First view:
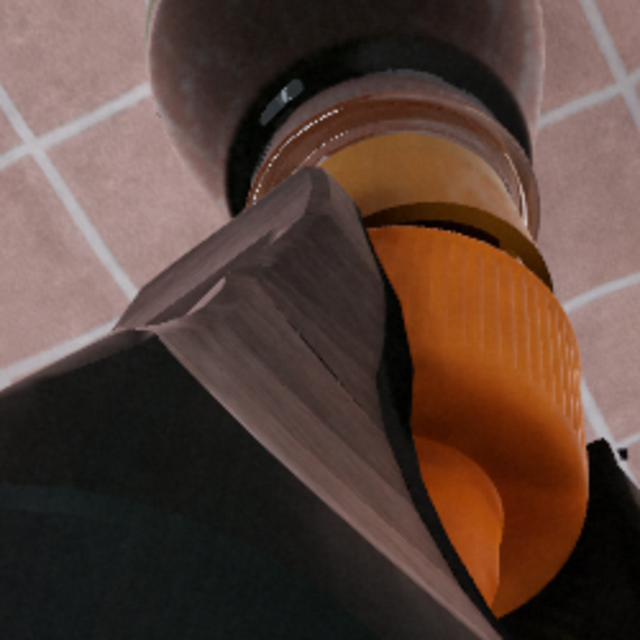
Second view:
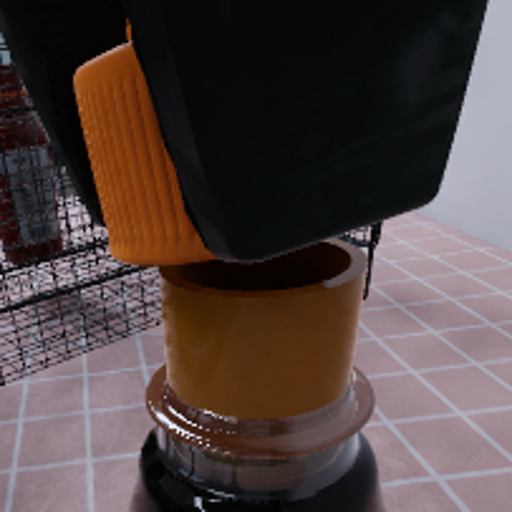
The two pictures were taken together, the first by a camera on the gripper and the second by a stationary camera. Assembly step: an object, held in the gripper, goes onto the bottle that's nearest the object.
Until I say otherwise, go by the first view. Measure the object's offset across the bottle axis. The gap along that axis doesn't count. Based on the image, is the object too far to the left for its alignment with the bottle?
Yes
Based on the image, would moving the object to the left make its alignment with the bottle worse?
Yes
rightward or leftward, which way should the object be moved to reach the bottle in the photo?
rightward
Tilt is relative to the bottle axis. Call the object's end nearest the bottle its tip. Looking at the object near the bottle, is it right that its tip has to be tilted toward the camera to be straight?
Yes
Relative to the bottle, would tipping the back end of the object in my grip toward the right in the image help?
Yes
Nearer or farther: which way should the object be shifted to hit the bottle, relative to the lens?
Nearer
